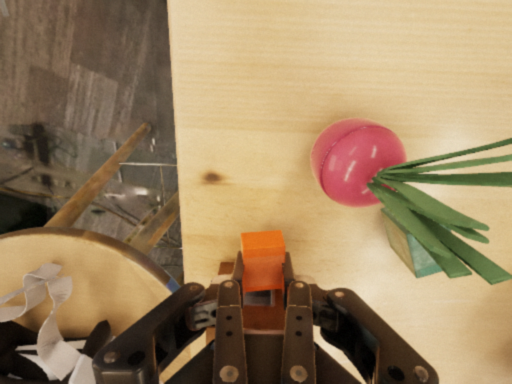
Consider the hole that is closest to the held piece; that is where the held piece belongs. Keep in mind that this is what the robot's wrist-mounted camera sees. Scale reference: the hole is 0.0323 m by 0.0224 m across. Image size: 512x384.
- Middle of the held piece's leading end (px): (263, 280)
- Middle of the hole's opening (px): (250, 292)
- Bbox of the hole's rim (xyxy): [226, 280, 273, 305]
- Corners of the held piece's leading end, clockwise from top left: (242, 273), (280, 270), (285, 289), (244, 292)
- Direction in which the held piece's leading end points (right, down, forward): [0.01, 0.90, 0.45]
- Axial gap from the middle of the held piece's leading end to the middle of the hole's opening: 7.1 mm
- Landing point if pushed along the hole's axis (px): (262, 288)

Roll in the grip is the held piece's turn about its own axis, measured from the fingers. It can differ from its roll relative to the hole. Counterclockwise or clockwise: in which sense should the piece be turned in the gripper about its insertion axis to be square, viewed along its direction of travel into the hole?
Clockwise

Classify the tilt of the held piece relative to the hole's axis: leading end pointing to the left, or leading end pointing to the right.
Right

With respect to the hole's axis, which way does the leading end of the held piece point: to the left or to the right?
Right

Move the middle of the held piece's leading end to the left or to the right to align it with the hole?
Left

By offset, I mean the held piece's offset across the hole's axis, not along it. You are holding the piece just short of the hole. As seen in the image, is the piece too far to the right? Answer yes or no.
Yes

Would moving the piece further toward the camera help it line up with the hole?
Yes

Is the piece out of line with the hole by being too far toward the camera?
No

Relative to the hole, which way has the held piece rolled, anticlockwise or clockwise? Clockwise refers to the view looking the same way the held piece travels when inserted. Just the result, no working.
Anticlockwise

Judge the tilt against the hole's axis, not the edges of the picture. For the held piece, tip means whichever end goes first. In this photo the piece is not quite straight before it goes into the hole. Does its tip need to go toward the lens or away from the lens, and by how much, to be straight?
Toward the lens, 6°

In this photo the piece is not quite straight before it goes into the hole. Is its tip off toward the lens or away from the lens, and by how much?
Away from the lens, 6°
